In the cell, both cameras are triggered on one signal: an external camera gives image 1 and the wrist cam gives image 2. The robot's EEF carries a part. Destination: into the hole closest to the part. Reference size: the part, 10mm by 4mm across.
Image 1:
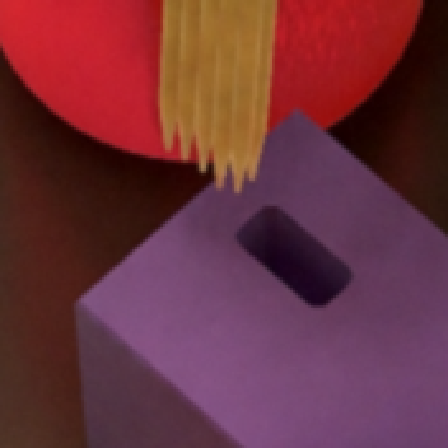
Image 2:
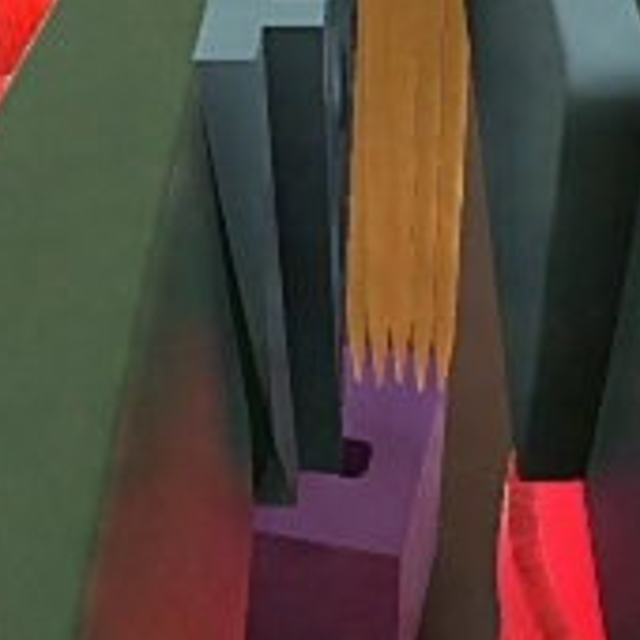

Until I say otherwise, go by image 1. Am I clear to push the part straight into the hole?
Not yet. Swing the part's top 3° left and 3° closer to the camera, pivoting on its leading end. Turn it 6° clockwise, as seen from its top. Move the part 7.7 mm right and 4.0 mm closer to the camera. Then slide it straight in.
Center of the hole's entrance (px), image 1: (294, 256)
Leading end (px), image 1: (208, 168)
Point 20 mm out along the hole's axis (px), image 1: (294, 148)
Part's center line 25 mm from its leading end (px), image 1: (218, 12)
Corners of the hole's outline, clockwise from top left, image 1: (229, 236), (271, 199), (359, 275), (317, 313)
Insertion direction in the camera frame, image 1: [0.06, 0.41, 0.91]
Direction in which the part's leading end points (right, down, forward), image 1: [0.01, 0.46, 0.89]
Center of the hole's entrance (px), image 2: (315, 452)
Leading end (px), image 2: (400, 382)
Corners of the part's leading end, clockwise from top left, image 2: (358, 368), (445, 375), (444, 396), (355, 389)
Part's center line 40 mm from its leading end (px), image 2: (405, 41)
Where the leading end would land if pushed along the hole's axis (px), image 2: (398, 446)
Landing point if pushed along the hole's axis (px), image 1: (210, 220)
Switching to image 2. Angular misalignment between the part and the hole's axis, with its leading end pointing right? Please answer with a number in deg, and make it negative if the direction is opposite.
1
